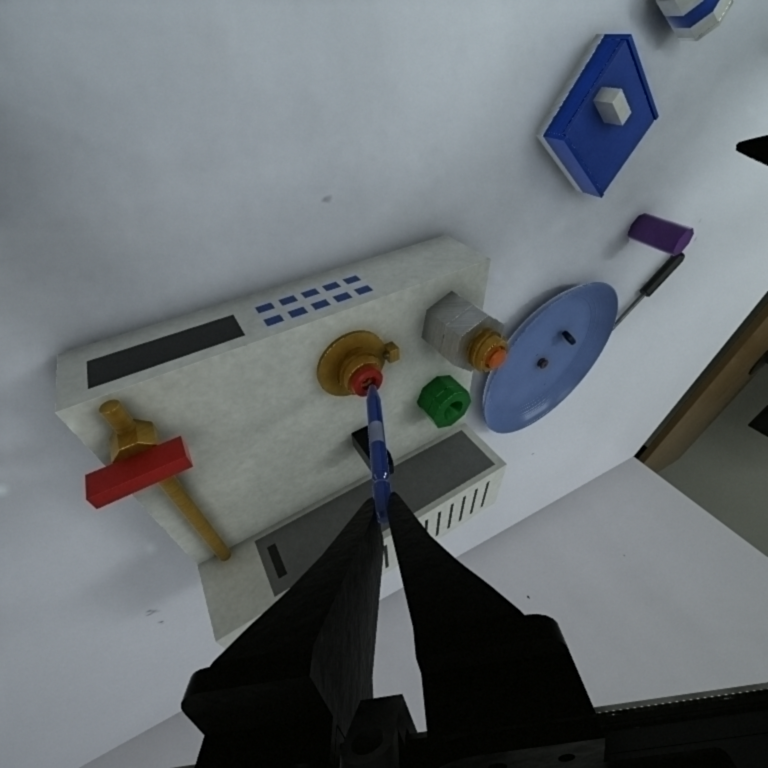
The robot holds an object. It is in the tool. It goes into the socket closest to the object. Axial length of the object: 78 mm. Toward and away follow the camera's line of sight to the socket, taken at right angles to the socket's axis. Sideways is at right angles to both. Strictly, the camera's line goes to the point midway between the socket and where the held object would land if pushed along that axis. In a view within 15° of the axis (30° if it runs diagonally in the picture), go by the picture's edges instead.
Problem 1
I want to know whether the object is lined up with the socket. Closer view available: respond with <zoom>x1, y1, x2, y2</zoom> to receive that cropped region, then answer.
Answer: <zoom>330, 340, 430, 440</zoom>
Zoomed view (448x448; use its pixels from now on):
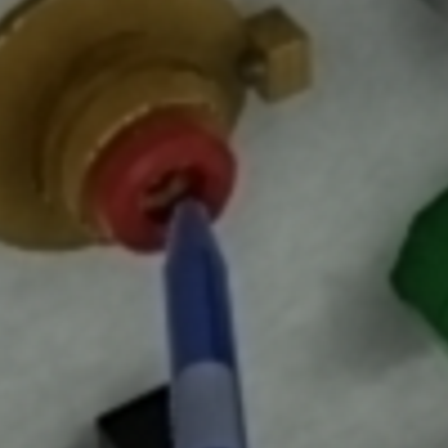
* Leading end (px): (189, 208)
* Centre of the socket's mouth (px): (179, 201)
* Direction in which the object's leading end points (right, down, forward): [-0.09, -0.67, 0.73]
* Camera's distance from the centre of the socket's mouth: 21.0 cm
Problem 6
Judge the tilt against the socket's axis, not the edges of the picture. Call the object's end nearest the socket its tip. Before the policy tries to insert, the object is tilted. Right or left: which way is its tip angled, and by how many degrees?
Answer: Right, 23 degrees
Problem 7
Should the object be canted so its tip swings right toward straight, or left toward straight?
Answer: Left
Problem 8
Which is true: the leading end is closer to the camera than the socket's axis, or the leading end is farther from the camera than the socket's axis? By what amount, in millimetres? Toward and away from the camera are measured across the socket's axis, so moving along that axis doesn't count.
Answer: 0.2 mm closer
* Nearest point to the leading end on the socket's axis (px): (187, 211)
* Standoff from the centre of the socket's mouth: 2.0 mm
